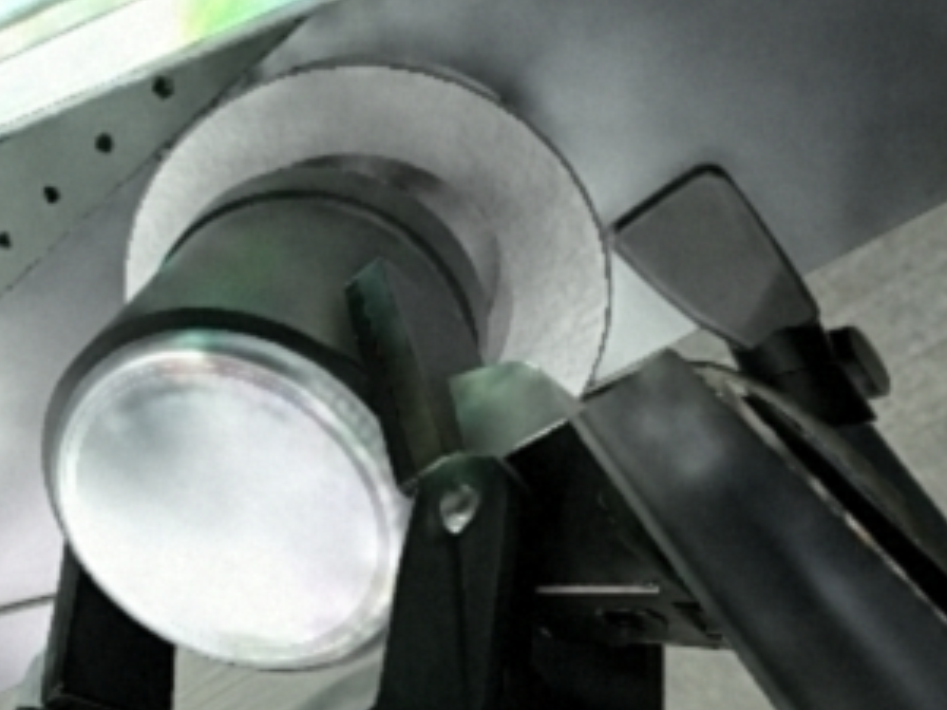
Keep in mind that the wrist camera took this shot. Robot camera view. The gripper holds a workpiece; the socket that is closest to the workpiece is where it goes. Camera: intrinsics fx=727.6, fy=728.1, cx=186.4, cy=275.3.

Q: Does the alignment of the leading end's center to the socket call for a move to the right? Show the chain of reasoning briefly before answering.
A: Leading end at (313, 327), socket at (345, 307)
Gap along the axis ≈ 18.6 mm
Pushed straight in, it lands at (321, 299)
Its miss has a component of 25.0 px to the left
Scale that way ≈ 4.02 px/mm
Offset = 25.0 / 4.02 = 6.2 mm
Answer: Yes
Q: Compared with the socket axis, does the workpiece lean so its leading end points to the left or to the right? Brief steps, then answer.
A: Leading end at (313, 327)
50 mm back along its center line: (259, 438)
If it were straight, that would be at (279, 440)
The difference has a component of 20.4 px to the left
At about 5.98 px/mm, that's 20.4 / 5.98 = 3.4 mm
Its back end leans asin(3.4 / 50) = 4° that way, so its leading end points to the right
Answer: Right
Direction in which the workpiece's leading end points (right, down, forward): [0.34, -0.31, 0.89]
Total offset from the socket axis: 6.3 mm
